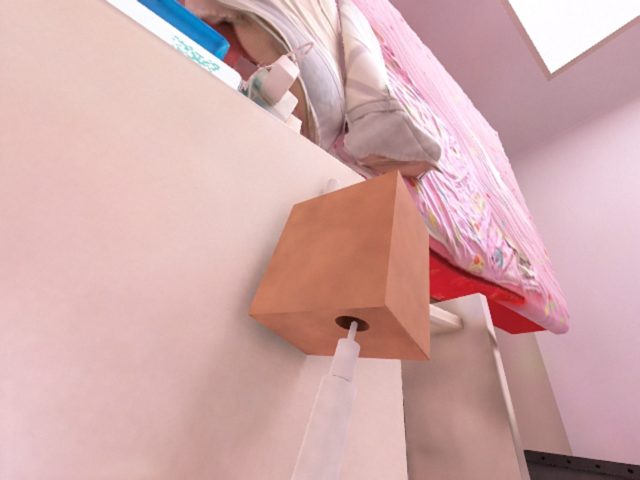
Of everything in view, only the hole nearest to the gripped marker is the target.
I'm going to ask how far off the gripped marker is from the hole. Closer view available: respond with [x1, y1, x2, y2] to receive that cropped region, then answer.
[230, 270, 410, 450]
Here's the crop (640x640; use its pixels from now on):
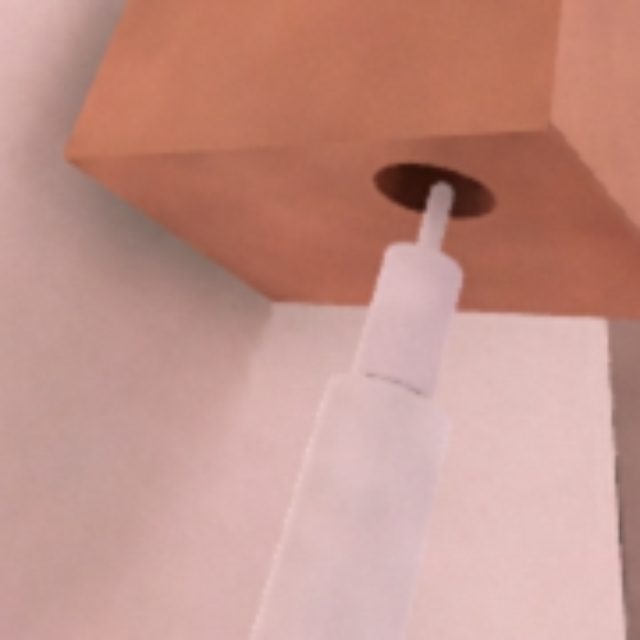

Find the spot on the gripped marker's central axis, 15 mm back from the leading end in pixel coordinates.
[391, 390]

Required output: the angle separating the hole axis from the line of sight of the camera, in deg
67°

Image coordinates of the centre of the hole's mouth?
[434, 192]

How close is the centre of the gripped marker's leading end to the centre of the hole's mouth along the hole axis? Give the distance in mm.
1 mm

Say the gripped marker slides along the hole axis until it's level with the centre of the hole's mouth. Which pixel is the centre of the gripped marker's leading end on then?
[447, 168]

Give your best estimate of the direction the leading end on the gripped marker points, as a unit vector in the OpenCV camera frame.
[0.31, -0.69, 0.65]

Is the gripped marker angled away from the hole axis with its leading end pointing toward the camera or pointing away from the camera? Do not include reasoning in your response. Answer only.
away

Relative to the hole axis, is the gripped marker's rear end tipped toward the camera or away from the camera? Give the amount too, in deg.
toward, 5°

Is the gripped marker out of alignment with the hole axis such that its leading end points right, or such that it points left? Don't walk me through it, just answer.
right

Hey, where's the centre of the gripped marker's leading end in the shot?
[444, 184]

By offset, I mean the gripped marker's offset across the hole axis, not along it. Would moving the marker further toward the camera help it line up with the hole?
No

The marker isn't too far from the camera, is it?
No, it isn't.

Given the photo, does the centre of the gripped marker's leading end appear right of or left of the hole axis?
right

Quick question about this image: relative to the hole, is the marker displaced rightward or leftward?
It's displaced rightward.
